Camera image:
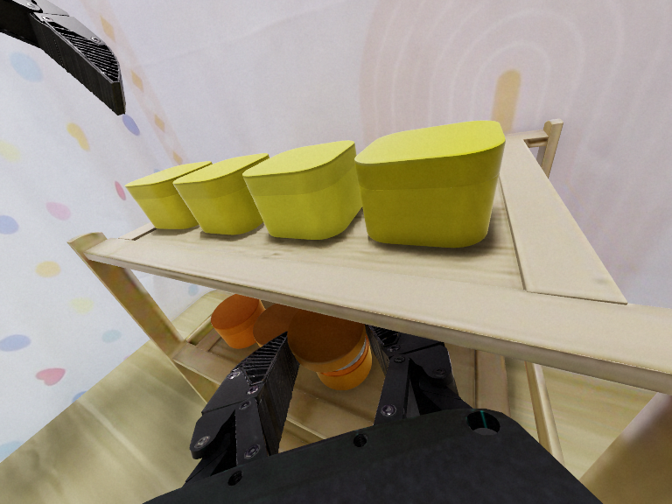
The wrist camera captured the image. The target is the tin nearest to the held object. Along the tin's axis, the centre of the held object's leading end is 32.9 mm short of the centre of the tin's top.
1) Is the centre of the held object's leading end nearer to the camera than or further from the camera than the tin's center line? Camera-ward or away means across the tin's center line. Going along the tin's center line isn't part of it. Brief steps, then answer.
Lower end at [328, 334], tin at [336, 341]
Gap along the axis ≈ 32.9 mm
Pushed straight on, it lands at [338, 360]
Its miss has a component of 18.5 px nearer to the camera
Scale that way ≈ 1.11 px/mm
Offset = 18.5 / 1.11 = 16.7 mm
Final answer: Nearer
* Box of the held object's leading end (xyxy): [292, 304, 365, 372]
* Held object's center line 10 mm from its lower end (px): [324, 325]
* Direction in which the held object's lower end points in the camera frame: [0.21, 0.79, 0.58]
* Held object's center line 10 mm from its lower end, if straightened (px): [324, 325]
